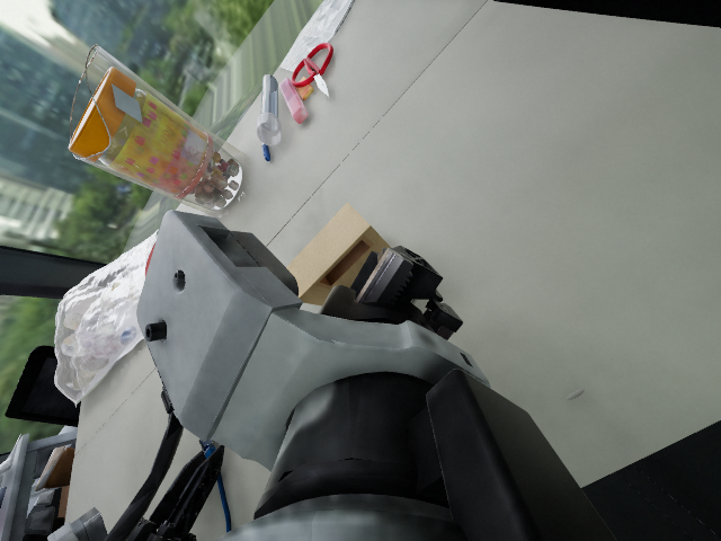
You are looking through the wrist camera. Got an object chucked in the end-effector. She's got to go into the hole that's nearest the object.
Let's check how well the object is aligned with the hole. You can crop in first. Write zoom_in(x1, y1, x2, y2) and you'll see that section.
zoom_in(260, 170, 420, 330)
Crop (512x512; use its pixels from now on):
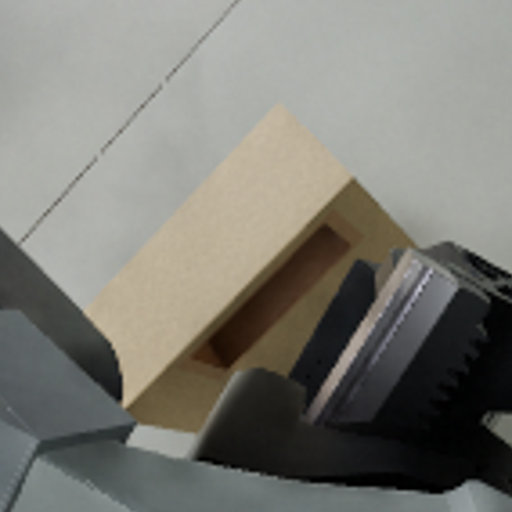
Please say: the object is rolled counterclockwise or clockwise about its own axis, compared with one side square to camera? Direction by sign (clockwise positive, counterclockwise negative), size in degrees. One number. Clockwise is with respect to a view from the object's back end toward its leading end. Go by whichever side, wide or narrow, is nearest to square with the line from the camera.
-21
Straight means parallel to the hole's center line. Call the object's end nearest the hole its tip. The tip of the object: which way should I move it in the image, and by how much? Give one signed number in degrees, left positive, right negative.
-12°
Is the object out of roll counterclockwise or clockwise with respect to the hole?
counterclockwise
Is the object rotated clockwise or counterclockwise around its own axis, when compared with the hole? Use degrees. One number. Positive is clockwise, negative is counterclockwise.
-13
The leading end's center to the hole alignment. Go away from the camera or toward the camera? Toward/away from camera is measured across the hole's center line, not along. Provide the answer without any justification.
away
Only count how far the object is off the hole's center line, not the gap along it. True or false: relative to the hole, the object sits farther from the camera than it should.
False
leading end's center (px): (317, 355)
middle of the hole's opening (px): (272, 301)
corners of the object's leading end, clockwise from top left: (355, 258), (389, 264), (286, 435), (246, 446)
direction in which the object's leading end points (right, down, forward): [-0.71, -0.56, 0.42]
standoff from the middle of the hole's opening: 33.2 mm
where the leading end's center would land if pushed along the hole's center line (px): (253, 271)
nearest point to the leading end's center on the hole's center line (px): (333, 380)
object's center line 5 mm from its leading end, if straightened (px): (328, 369)
